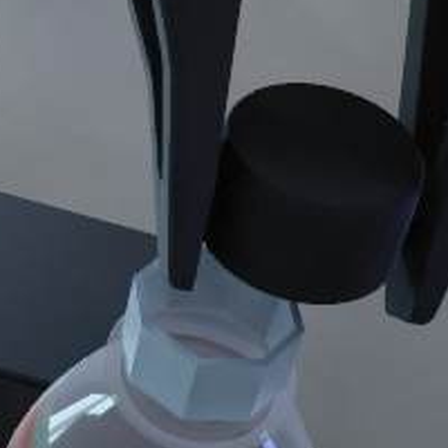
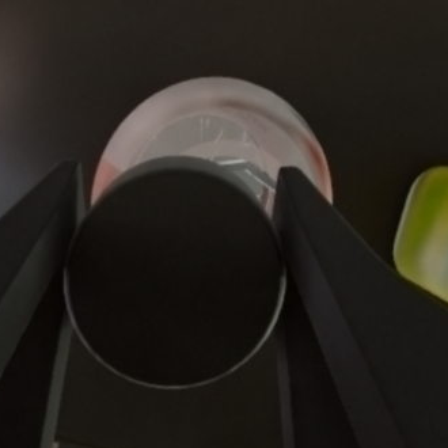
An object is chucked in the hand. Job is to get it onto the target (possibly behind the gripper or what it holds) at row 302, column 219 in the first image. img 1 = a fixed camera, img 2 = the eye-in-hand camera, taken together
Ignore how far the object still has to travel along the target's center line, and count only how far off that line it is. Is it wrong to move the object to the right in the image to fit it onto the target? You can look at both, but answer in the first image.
Yes

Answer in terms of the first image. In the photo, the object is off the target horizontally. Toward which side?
The right side

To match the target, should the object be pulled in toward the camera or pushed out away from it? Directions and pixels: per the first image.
Pulled in

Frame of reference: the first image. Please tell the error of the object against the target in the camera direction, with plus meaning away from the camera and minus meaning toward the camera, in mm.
+3.6 mm

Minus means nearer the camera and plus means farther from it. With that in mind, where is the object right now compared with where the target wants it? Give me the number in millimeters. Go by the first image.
+3.6 mm

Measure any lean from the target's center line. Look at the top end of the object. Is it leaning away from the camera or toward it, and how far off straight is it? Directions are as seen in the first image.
Away from the camera, 4 degrees

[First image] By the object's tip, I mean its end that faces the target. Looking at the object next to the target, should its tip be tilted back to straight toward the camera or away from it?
Its tip should be tilted back away from the camera.

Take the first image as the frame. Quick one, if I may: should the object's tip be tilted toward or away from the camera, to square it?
Away
